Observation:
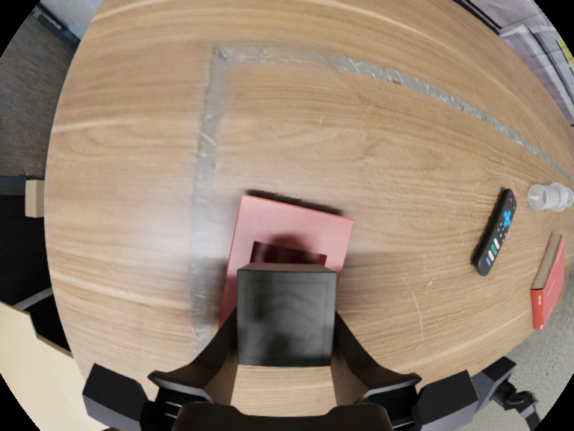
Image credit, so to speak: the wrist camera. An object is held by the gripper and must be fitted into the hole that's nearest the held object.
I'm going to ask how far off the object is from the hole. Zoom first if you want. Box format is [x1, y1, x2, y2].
[160, 190, 370, 400]
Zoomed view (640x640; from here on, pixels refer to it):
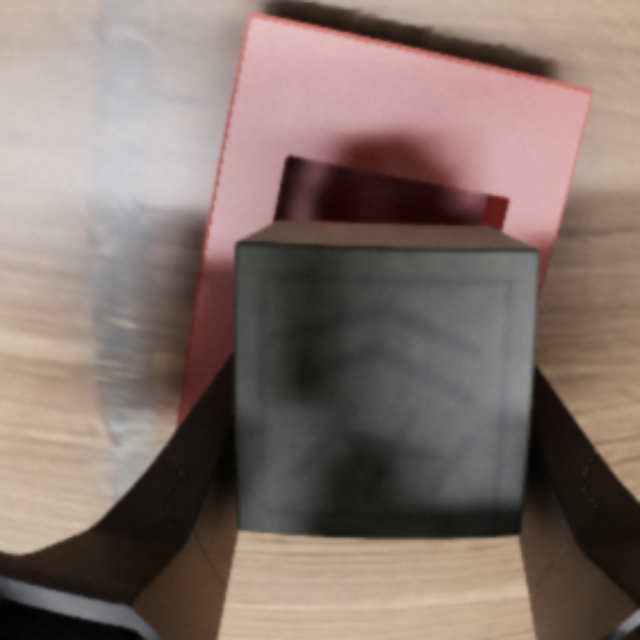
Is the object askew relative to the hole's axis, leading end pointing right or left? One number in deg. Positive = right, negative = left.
3
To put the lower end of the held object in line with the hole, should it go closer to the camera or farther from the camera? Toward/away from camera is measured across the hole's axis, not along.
Closer
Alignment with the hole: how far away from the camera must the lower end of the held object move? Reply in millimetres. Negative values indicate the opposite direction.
-8
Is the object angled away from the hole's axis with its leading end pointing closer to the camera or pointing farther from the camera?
Farther
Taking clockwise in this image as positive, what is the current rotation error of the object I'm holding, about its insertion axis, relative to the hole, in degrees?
-10°
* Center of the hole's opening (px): (374, 292)
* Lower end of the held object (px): (380, 335)
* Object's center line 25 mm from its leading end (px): (381, 362)
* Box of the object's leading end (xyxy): [274, 219, 490, 438]
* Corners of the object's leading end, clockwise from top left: (277, 219), (490, 225), (480, 438), (274, 433)
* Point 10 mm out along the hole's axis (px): (379, 307)
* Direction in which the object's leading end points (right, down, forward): [-0.02, 0.14, 0.99]
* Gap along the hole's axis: 8 mm
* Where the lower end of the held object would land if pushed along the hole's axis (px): (377, 321)
